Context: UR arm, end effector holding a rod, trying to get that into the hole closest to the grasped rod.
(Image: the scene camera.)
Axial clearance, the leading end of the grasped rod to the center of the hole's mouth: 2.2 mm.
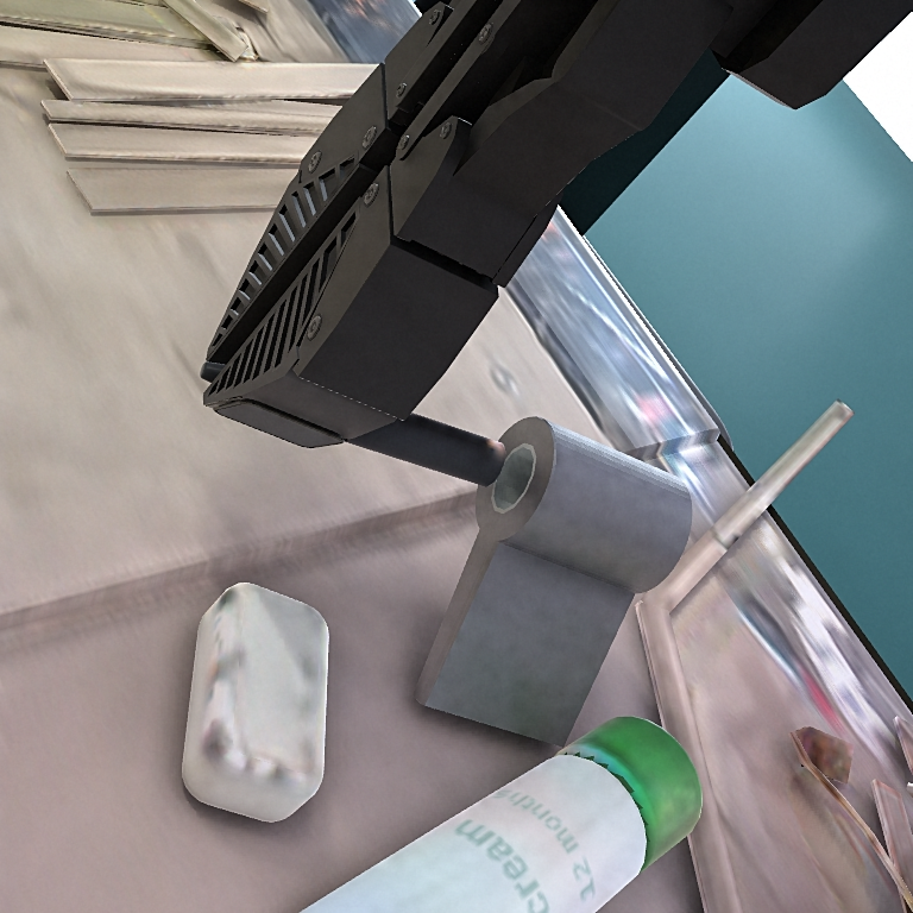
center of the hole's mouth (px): (513, 478)
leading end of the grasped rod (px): (497, 466)
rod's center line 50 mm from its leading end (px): (311, 404)
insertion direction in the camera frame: [0.82, 0.33, 0.47]
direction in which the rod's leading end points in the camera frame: [0.87, 0.28, 0.40]
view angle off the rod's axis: 65°
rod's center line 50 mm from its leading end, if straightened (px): (320, 394)
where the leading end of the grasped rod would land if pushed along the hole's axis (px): (504, 468)
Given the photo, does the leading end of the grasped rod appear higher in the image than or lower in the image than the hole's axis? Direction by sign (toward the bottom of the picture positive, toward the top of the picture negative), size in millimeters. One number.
-1.3
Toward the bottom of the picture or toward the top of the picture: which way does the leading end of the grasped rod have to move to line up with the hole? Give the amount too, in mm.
down, 1.3 mm
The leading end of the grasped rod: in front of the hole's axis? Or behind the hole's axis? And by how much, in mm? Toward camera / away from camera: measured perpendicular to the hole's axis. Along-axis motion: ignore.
behind, 5.8 mm
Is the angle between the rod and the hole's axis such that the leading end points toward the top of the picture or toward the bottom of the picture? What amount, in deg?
up, 4°
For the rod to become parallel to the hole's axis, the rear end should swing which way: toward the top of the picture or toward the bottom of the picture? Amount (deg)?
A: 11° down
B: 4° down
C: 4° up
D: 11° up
C
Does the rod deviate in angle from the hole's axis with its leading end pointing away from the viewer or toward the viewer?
toward
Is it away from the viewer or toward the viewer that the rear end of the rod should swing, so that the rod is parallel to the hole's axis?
toward
